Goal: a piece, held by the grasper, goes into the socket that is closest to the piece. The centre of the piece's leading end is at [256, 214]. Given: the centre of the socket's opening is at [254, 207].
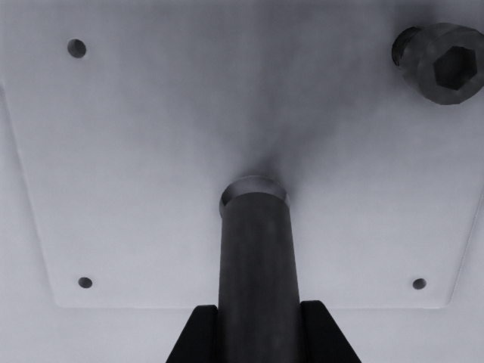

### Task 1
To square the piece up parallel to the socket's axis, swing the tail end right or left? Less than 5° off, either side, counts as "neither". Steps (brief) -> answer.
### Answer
Leading end at [256, 214]
30 mm back along its center line: [259, 333]
If it were straight, that would be at [262, 302]
The difference has a component of 4.3 px left
At about 5.53 px/mm, that's 4.3 / 5.53 = 0.8 mm
Its tail end leans asin(0.8 / 30) = 2° that way, so its leading end points right
Answer: neither
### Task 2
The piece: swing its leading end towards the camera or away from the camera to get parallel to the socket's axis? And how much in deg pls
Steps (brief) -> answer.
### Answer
If it were straight, the piece would be seen about 31° from end-on
It's seen about 48° from end-on
Its tail end leans 48 - 31 = 17° away from the camera, so its leading end points towards the camera
Answer: 17° away
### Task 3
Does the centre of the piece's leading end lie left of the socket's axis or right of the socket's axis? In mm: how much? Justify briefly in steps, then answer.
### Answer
Leading end at [256, 214], socket at [254, 207]
Gap along the axis ≈ 3.3 mm
Pushed straight in, it lands at [255, 207]
Its miss has a component of 0.9 px right
Scale that way ≈ 4.07 px/mm
Offset = 0.9 / 4.07 = 0.2 mm
Answer: 0.2 mm right
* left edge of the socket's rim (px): [219, 209]
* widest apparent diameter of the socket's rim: 70 px
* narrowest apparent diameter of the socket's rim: 60 px
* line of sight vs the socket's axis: 30°
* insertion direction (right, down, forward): [-0.01, -0.44, 0.90]
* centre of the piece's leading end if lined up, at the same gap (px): [255, 214]
